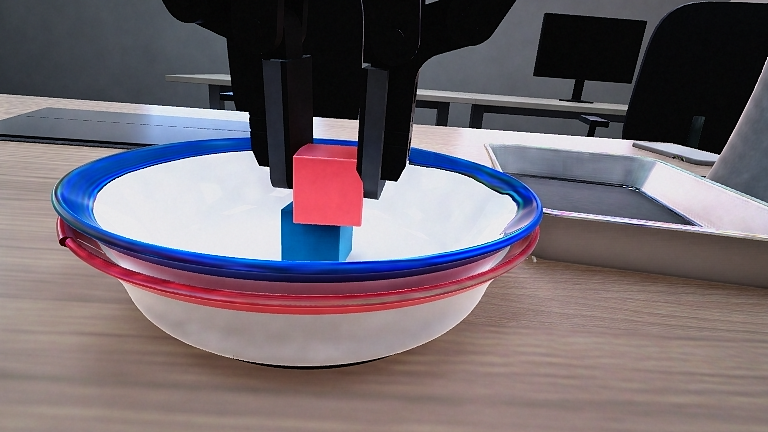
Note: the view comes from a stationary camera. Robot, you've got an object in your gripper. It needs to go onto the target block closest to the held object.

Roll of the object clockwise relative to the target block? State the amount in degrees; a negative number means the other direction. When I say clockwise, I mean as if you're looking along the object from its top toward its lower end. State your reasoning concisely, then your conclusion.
Across its lower end, its midline runs from (298, 212) to (362, 215)
Matched to the target block, that would run from (300, 210) to (361, 217)
So it's rolled about 10° anticlockwise
=> -10
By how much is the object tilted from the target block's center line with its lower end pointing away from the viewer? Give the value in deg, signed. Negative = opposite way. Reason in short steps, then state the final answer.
Lower end at (330, 214)
20 mm back along its center line: (332, 152)
If it were straight, that would be at (332, 151)
The difference has a component of 0.2 px toward the viewer
At about 0.62 px/mm, that's 0.2 / 0.62 = 0.3 mm
Its top leans asin(0.3 / 20) = 1° that way, so its lower end points away from the viewer
=> 1
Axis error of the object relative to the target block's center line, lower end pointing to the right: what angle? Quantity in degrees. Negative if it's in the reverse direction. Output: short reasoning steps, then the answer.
Lower end at (330, 214)
20 mm back along its center line: (332, 152)
If it were straight, that would be at (332, 151)
The difference has a component of 0.3 px to the left
At about 3.32 px/mm, that's 0.3 / 3.32 = 0.1 mm
Its top leans asin(0.1 / 20) = 0° that way
=> 0
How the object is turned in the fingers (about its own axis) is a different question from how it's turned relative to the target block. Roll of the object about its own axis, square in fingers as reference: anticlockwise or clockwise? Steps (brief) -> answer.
Across its lower end, its midline runs from (298, 212) to (362, 215)
Square in the fingers, that would run from (299, 210) to (361, 217)
So it's rolled about 9° anticlockwise
=> Anticlockwise
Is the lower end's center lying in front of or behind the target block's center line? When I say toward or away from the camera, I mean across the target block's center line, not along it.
In front
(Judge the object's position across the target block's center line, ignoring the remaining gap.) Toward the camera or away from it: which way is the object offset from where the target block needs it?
Toward
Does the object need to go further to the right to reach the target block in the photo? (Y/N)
N
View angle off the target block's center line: 72°
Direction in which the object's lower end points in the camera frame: [-0.07, 0.94, 0.34]
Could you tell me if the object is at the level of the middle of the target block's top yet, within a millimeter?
Yes
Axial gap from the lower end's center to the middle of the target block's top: 0.4 mm
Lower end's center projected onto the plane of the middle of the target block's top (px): (330, 215)
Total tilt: 1°
